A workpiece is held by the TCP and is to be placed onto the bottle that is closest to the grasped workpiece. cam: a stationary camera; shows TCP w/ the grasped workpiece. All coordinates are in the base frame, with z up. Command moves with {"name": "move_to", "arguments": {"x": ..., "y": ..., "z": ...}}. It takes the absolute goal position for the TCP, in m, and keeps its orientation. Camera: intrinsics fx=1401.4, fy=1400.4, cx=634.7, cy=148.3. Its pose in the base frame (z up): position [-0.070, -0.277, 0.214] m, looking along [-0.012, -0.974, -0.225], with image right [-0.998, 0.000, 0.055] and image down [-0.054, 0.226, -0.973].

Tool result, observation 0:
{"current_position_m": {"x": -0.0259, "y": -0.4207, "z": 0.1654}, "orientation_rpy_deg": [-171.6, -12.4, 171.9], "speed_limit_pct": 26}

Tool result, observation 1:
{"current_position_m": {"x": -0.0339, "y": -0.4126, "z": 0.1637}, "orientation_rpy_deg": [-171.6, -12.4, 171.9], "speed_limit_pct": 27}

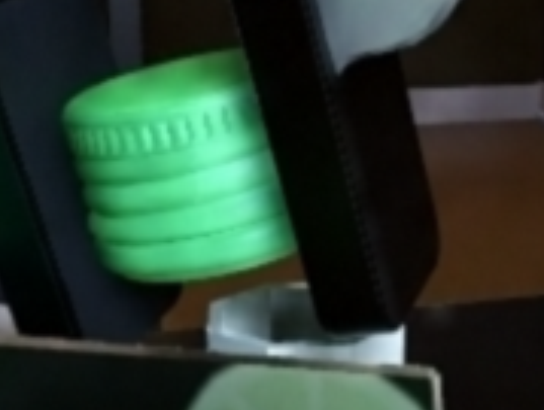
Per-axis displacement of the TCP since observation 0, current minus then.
{"x": -0.0080, "y": 0.0081, "z": -0.0017}
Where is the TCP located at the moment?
{"x": -0.0339, "y": -0.4126, "z": 0.1637}
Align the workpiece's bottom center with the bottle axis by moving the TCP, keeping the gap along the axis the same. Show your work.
Now at {"x": -0.0339, "y": -0.4126, "z": 0.1637}
Move by {"x": -0.0065, "y": -0.0019, "z": 0.0000}
x: -0.0339 - 0.0065 = -0.0404
y: -0.4126 - 0.0019 = -0.4145
z: 0.1637 + 0.0000 = 0.1637
Final answer: {"name": "move_to", "arguments": {"x": -0.0404, "y": -0.4145, "z": 0.1637}}
